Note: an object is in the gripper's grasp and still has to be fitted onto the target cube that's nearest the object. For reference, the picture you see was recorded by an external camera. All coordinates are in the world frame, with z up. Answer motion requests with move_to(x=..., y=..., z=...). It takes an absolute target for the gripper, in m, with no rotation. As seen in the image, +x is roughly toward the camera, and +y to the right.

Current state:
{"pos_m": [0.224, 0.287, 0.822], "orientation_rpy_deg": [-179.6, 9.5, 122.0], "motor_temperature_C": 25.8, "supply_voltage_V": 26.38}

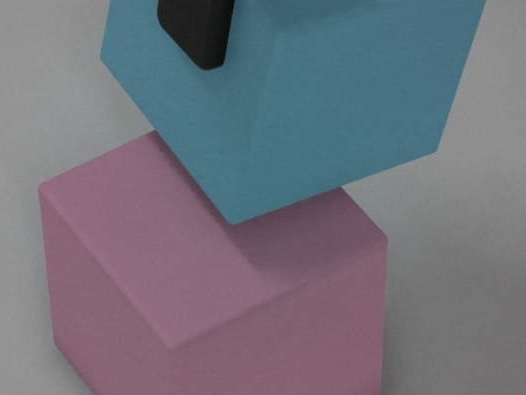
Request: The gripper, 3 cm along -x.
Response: move_to(x=0.194, y=0.287, z=0.822)
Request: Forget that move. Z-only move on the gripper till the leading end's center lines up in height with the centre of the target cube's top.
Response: move_to(x=0.224, y=0.287, z=0.812)
